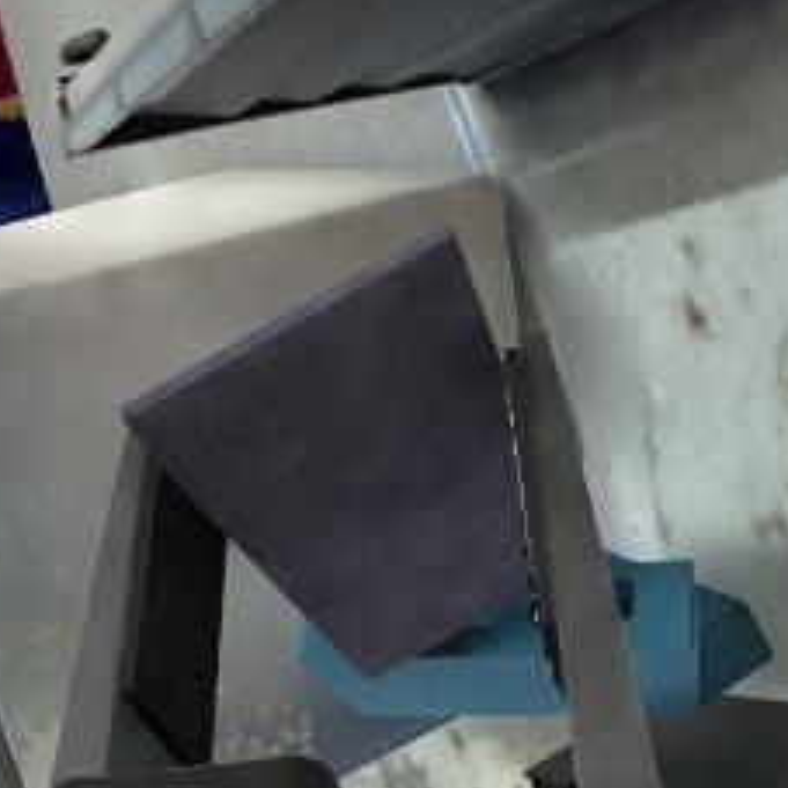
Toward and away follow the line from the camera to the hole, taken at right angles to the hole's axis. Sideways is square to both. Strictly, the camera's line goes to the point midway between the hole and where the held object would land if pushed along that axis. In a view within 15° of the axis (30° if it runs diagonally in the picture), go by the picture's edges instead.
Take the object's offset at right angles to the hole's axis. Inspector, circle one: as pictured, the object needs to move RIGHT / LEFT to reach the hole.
Right
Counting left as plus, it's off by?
8 mm
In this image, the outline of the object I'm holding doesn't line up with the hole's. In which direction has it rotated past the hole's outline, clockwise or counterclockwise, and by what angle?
Counterclockwise, 30°.
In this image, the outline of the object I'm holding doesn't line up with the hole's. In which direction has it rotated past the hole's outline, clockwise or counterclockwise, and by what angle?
Counterclockwise, 30°.
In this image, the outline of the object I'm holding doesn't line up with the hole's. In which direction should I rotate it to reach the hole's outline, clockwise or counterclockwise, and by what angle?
Clockwise, 30°.
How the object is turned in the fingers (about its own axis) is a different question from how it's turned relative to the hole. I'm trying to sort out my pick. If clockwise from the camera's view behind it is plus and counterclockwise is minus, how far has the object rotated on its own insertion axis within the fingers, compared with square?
-21°
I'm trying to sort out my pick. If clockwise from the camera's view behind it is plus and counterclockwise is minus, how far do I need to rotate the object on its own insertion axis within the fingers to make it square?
21°
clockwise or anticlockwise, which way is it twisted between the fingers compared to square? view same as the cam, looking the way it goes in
anticlockwise
